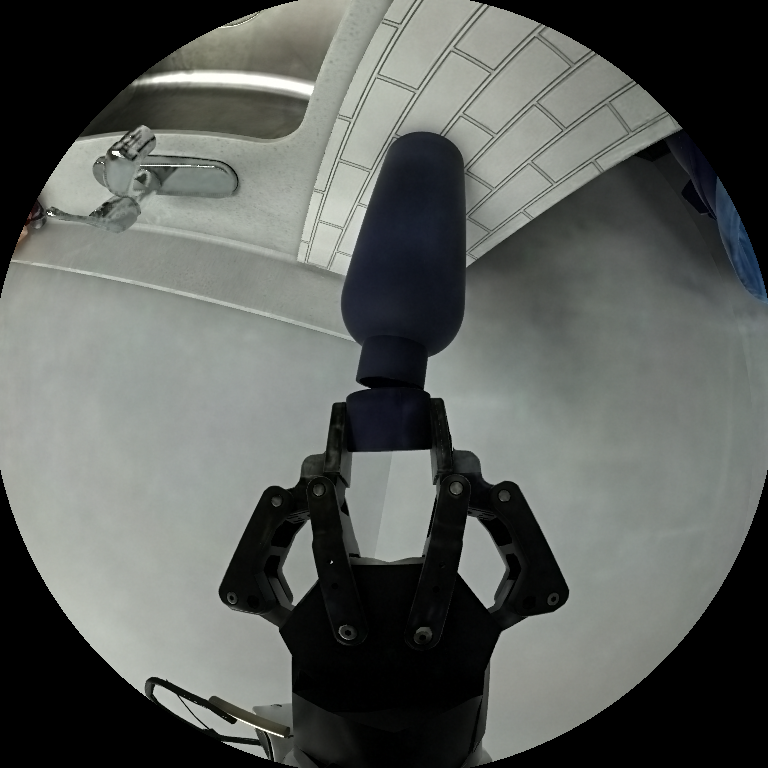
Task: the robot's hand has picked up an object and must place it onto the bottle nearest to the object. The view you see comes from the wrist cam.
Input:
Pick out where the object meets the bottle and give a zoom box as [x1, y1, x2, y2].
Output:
[320, 360, 460, 500]
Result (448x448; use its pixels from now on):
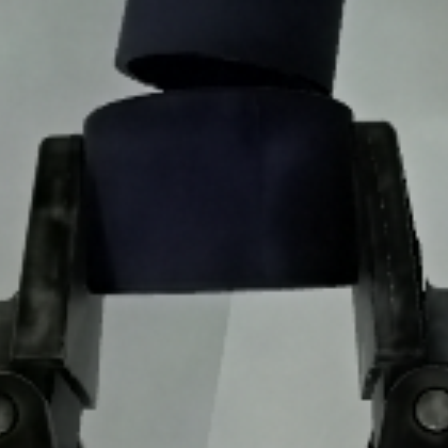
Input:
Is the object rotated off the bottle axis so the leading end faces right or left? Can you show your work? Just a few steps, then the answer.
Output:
Leading end at (218, 117)
20 mm back along its center line: (222, 244)
If it were straight, that would be at (197, 243)
The difference has a component of 24.7 px right
At about 6.49 px/mm, that's 24.7 / 6.49 = 3.8 mm
Its back end leans asin(3.8 / 20) = 11° that way, so its leading end points left
Answer: Left
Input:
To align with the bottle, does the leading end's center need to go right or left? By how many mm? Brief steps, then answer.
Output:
Leading end at (218, 117), bottle at (222, 83)
Gap along the axis ≈ 6.8 mm
Pushed straight on, it lands at (225, 76)
Its miss has a component of 1.8 px right
Scale that way ≈ 6.16 px/mm
Offset = 1.8 / 6.16 = 0.3 mm
Answer: 0.3 mm left
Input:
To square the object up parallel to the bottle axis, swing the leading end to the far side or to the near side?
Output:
Near side
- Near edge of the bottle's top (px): (226, 56)
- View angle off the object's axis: 78 deg
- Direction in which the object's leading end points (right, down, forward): [-0.03, -0.97, 0.26]
